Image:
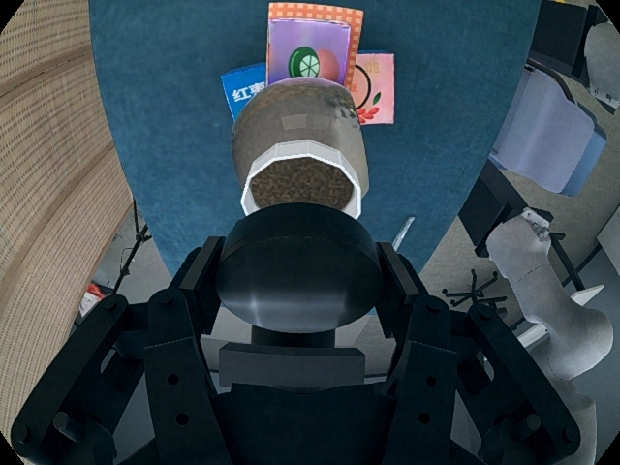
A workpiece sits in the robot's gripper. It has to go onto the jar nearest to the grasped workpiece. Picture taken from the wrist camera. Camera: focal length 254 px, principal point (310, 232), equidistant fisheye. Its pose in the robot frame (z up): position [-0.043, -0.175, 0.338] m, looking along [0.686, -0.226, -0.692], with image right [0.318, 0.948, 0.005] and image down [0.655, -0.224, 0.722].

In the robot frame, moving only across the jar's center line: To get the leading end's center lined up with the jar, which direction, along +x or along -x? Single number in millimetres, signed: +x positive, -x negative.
-7.3

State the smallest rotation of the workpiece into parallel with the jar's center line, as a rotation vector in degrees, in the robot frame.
[2, 3, 0]

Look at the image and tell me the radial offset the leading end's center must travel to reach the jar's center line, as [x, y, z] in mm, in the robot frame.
[-7.3, 3.0, 0.0]

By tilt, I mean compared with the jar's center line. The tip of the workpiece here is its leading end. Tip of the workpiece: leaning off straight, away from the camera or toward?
Away

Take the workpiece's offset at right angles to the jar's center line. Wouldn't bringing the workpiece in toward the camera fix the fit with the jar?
Yes

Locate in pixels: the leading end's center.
(299, 264)

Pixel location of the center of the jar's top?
(301, 207)

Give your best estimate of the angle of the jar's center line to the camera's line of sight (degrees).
41°

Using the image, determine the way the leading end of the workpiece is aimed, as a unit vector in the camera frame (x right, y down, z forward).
[-0.02, -0.67, 0.74]

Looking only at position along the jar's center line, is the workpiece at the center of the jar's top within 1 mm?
no

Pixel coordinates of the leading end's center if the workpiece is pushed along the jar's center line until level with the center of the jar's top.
(300, 219)
